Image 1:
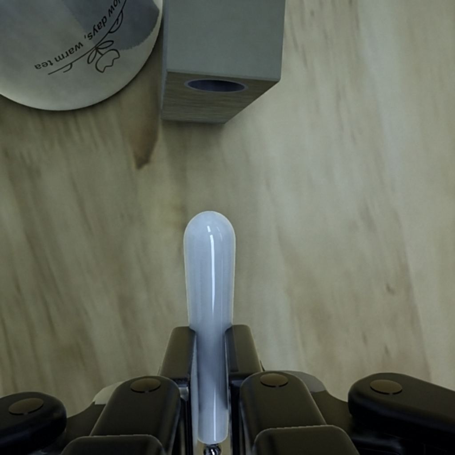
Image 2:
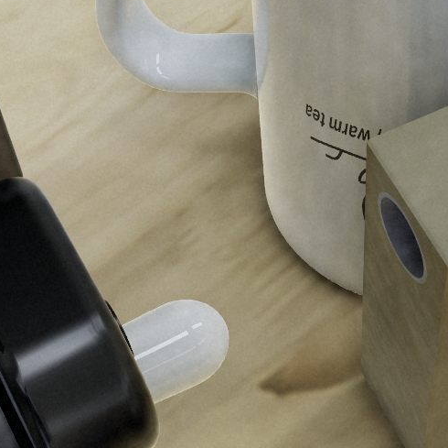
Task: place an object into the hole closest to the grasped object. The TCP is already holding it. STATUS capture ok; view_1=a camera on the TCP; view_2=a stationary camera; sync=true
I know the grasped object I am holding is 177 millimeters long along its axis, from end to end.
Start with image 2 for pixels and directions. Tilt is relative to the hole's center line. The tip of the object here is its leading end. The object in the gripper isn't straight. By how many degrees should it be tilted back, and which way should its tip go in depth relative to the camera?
4°, tip toward the camera
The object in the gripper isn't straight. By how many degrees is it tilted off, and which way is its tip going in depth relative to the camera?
4°, tip away from the camera
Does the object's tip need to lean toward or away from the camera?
It needs to lean toward the camera.
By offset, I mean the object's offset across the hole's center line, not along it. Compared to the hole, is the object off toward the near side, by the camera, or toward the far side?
Toward the far side, 2 mm.
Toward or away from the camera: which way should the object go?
Toward the camera
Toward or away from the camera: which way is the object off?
Away from the camera
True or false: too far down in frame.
True
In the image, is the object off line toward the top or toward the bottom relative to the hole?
Toward the bottom
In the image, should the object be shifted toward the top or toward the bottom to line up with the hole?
Toward the top
